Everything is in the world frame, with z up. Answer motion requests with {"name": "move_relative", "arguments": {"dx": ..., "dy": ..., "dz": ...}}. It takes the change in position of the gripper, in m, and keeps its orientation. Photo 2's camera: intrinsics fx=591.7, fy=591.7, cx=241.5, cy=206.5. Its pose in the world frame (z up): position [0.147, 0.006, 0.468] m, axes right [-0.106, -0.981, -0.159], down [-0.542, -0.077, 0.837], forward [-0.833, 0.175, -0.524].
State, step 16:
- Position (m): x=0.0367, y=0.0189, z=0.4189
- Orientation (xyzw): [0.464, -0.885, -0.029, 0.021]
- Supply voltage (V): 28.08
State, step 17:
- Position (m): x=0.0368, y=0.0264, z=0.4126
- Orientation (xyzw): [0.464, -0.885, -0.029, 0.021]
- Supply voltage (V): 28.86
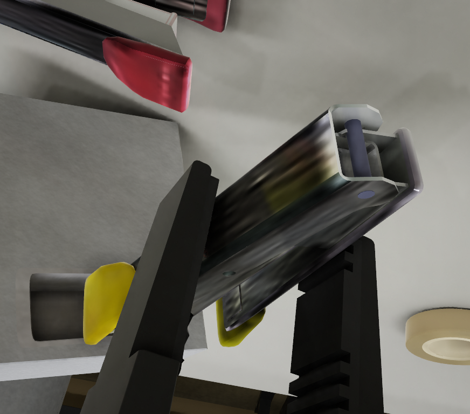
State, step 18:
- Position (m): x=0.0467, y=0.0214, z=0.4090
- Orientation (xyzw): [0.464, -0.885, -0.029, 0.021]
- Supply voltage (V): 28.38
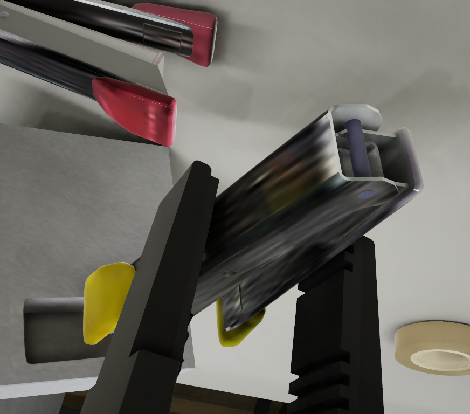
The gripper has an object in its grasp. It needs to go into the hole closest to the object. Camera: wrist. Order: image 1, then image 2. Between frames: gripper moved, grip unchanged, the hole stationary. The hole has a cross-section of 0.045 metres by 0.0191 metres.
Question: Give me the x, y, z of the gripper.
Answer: x=0.0467, y=0.0214, z=0.4090

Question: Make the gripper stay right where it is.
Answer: {"name": "move_relative", "arguments": {"dx": 0.0000, "dy": 0.0000, "dz": 0.0000}}
